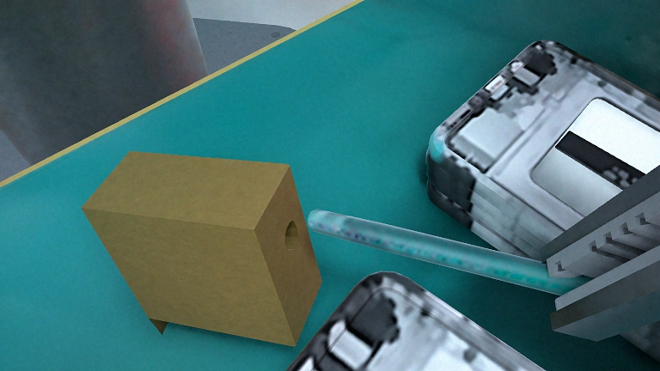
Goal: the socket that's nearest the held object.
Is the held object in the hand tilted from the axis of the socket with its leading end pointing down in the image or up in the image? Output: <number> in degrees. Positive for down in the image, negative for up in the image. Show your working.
Leading end at [311, 219]
50 mm back along its center line: [513, 269]
If it were straight, that would be at [517, 243]
The difference has a component of 26.5 px down in the image
At about 4.44 px/mm, that's 26.5 / 4.44 = 6.0 mm
Its rear end leans asin(6.0 / 50) = 7° that way, so its leading end points up in the image
Final answer: -7

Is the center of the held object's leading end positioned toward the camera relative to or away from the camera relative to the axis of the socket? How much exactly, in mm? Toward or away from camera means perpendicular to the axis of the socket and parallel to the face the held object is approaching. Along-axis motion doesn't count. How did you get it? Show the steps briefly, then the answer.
Leading end at [311, 219], socket at [291, 235]
Gap along the axis ≈ 8.3 mm
Pushed straight in, it lands at [281, 216]
Its miss has a component of 12.9 px toward the camera
Scale that way ≈ 1.53 px/mm
Offset = 12.9 / 1.53 = 8.4 mm
Final answer: 8.4 mm toward

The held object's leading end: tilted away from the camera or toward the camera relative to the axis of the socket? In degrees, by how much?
3° toward

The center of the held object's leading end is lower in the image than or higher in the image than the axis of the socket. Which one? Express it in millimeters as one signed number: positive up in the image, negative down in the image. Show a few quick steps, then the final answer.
Leading end at [311, 219], socket at [291, 235]
Gap along the axis ≈ 8.3 mm
Pushed straight in, it lands at [281, 216]
Its miss has a component of 18.2 px up in the image
Scale that way ≈ 3.8 px/mm
Offset = 18.2 / 3.8 = 4.8 mm
Final answer: 4.8
